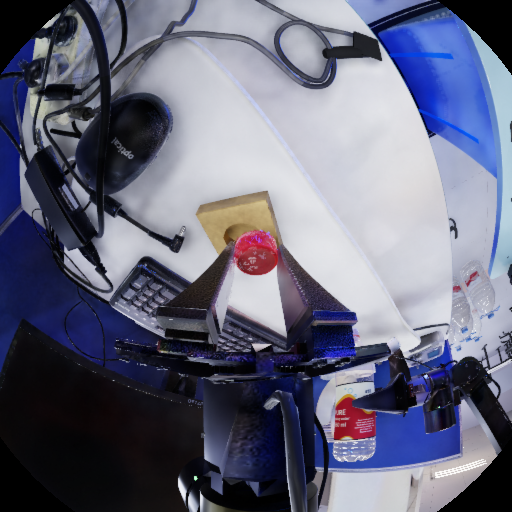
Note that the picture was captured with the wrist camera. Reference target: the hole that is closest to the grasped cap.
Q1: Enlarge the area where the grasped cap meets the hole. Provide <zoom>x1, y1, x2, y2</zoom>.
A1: <zoom>210, 150, 340, 280</zoom>
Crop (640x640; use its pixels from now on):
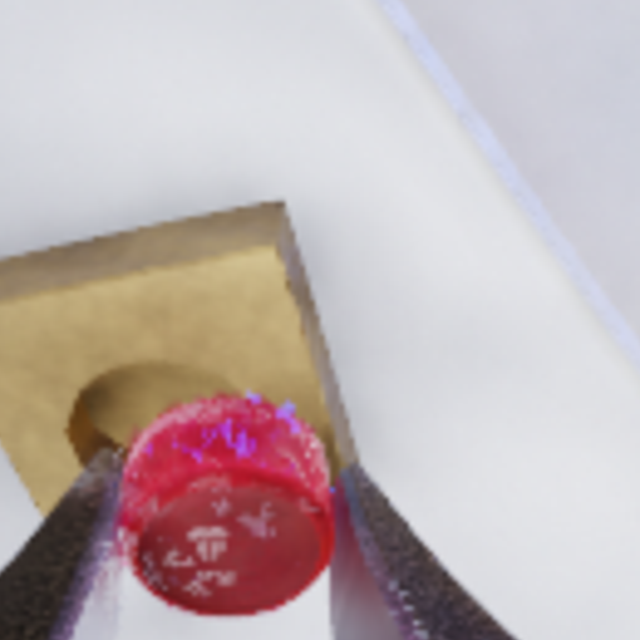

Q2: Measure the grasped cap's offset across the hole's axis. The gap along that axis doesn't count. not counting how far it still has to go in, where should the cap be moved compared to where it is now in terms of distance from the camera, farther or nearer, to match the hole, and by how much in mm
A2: farther, 13.1 mm

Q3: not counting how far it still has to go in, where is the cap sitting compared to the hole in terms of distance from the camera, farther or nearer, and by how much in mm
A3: nearer, 13.1 mm

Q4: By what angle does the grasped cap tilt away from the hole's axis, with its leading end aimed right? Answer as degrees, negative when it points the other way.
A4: -6.9

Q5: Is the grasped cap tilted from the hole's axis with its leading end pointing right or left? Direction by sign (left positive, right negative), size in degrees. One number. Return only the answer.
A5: 6.9
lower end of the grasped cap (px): (222, 467)
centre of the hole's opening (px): (165, 438)
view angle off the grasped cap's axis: 40.9°
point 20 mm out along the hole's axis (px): (147, 521)
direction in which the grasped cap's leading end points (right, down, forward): [-0.02, -0.69, 0.72]
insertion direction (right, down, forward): [0.11, -0.73, 0.67]
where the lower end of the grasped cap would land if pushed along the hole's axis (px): (234, 394)
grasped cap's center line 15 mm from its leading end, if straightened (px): (211, 538)
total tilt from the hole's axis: 8.4°
